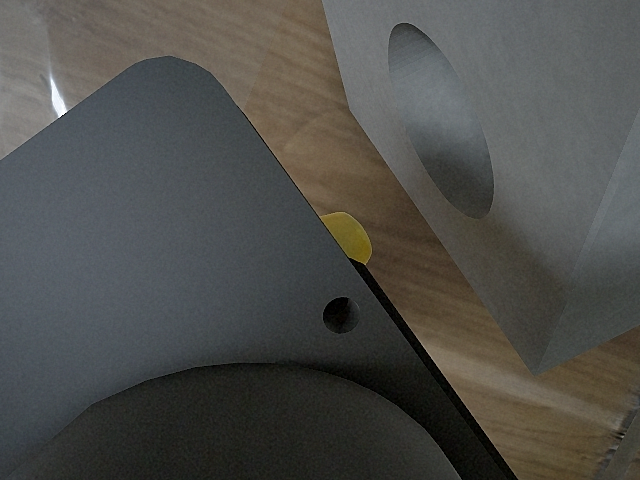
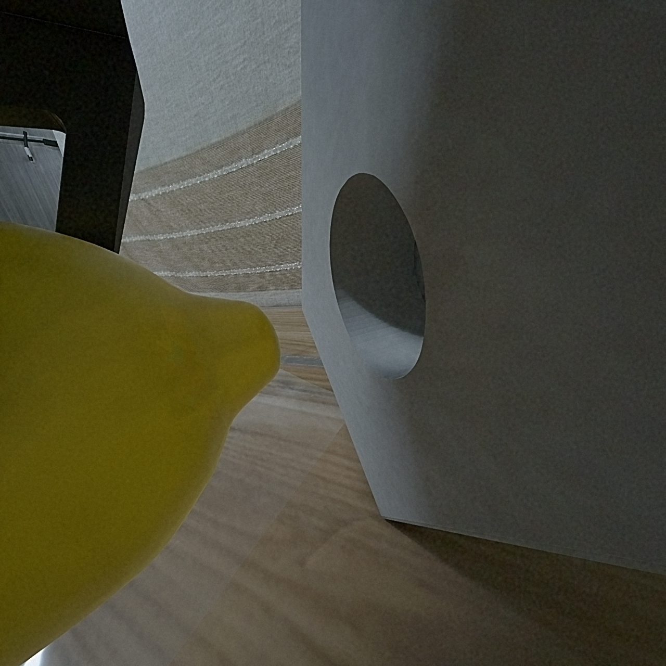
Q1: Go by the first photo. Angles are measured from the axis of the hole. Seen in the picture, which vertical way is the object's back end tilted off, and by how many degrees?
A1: Down, 10°
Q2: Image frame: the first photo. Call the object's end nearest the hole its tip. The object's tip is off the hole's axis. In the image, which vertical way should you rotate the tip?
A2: Down
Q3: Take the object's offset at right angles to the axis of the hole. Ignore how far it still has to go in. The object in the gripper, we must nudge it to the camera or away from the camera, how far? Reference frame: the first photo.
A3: To the camera, 6.7 mm.
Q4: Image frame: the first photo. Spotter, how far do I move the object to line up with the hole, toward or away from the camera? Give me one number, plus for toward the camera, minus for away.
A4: +6.7 mm
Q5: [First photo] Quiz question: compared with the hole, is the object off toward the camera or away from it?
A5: Away from it
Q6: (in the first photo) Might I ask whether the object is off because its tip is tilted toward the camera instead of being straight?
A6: Yes
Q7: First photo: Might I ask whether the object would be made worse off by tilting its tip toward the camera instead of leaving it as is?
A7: Yes
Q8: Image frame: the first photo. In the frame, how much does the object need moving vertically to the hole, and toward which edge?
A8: 17.5 mm, toward the top edge
